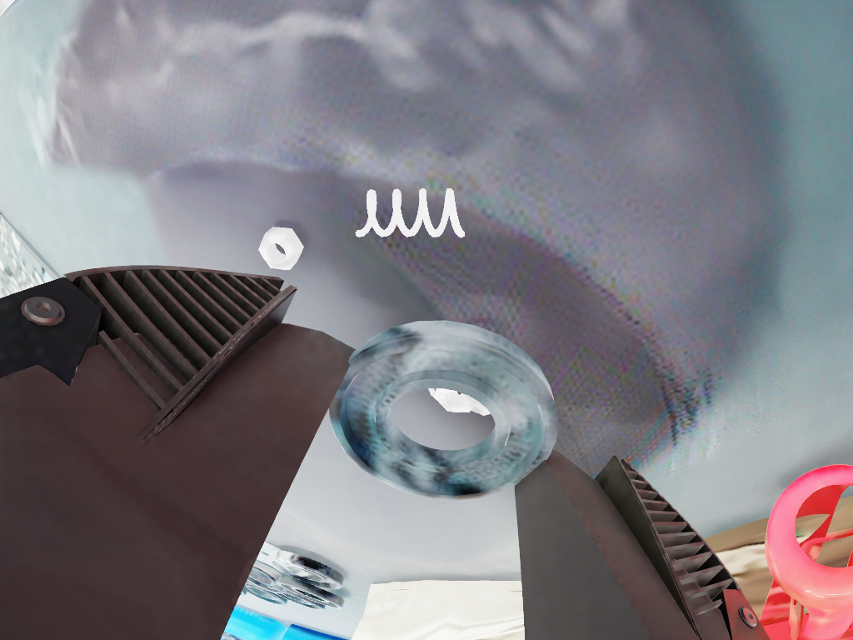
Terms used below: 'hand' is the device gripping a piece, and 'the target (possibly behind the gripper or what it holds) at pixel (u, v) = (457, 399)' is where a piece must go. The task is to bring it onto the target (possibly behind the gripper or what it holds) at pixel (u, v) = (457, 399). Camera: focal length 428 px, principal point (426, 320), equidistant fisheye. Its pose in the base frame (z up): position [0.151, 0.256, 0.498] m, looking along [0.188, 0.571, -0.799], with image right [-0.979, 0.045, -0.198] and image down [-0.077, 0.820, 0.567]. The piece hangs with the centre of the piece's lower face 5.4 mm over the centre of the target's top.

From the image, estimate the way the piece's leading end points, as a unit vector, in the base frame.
[0.06, 0.07, -1.00]
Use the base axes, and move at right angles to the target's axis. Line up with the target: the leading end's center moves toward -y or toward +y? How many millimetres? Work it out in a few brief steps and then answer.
Move to the right ≈ 2.3 mm, along [-0.99, 0.15, 0.00]
Move further from the camera ≈ 0.3 mm, along [0.15, 0.99, 0.00]
y: 2.3 × 0.15 + 0.3 × 0.99 = 0.6 mm
Answer: 0.6 mm +y
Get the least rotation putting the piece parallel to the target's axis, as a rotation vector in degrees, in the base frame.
[-4, 3, 0]
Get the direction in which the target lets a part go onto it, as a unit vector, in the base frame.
[0.00, 0.00, -1.00]
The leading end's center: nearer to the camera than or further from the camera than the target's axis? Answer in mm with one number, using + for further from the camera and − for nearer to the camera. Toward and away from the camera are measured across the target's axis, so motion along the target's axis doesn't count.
-0.3
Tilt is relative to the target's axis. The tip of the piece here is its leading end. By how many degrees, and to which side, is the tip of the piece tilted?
3° to the left
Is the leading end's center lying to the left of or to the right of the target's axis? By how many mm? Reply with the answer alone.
2.3 mm left
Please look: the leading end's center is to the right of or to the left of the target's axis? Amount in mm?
2.3 mm left
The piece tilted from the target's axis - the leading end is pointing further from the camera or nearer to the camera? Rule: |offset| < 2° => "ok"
Further
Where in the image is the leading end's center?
(443, 414)
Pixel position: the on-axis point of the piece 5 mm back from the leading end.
(440, 431)
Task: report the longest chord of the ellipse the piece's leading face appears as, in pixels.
218
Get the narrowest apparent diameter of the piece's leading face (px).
160
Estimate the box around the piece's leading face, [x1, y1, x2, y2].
[337, 320, 554, 482]
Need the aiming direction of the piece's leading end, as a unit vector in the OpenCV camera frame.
[0.14, -0.51, 0.85]
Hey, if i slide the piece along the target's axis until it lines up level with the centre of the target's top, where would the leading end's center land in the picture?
(447, 396)
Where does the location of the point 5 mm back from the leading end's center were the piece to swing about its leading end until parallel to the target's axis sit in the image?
(439, 432)
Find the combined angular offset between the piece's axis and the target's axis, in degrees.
5
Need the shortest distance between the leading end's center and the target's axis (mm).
2.3
